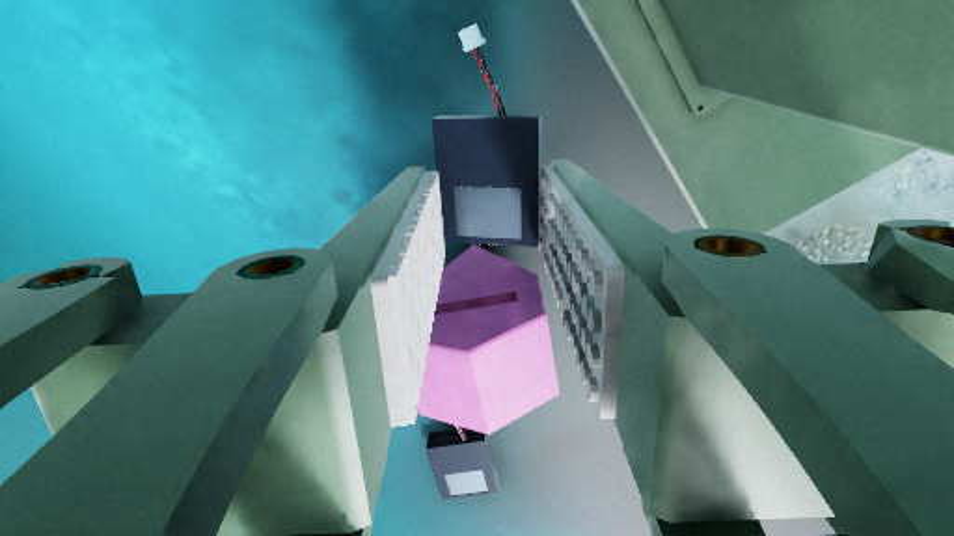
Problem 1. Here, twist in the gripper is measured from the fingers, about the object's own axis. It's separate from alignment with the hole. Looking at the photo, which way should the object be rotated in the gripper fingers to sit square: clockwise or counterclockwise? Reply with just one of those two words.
counterclockwise
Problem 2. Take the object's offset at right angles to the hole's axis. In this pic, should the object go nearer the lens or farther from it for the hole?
Farther
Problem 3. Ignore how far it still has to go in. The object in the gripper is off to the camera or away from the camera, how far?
To the camera, 3 mm.
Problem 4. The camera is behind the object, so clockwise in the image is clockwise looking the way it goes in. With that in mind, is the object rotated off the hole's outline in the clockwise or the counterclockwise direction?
It's rotated off in the clockwise direction.
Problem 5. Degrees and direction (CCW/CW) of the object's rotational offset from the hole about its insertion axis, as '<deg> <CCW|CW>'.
14 CW
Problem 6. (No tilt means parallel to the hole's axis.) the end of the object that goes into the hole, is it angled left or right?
left
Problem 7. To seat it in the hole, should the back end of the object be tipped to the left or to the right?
left
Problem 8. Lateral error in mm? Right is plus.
9 mm
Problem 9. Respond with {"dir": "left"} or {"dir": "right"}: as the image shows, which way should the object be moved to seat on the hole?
{"dir": "left"}
